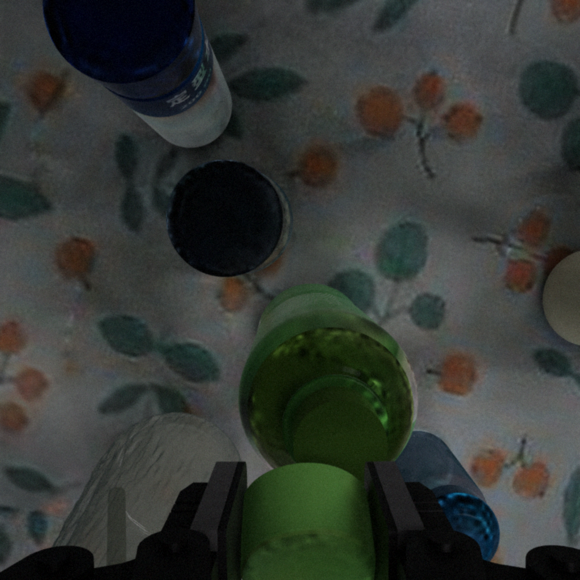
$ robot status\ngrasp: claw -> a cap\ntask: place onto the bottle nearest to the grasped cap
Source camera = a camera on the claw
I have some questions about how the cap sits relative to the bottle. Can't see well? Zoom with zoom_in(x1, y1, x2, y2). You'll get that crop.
zoom_in(160, 290, 450, 580)
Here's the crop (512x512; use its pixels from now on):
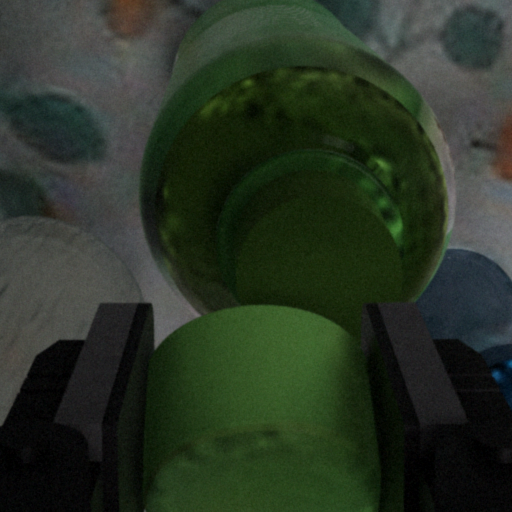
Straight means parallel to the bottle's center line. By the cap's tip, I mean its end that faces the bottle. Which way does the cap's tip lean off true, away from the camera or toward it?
Toward
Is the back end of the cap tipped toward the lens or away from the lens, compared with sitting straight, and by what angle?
Away from the lens, 29°
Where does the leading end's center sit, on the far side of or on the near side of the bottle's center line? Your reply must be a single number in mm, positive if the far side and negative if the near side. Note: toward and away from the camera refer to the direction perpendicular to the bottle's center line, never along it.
2.2
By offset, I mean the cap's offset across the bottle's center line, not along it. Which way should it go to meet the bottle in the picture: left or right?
Right
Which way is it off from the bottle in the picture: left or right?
Left
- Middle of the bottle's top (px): [319, 277]
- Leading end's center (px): [256, 378]
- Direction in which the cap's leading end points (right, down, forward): [-0.03, -0.56, 0.83]
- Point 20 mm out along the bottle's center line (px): [331, 324]
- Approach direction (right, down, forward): [-0.01, -0.08, 1.00]
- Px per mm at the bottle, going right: 6.4
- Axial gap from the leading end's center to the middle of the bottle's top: 29.0 mm
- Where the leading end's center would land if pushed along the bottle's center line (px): [251, 302]
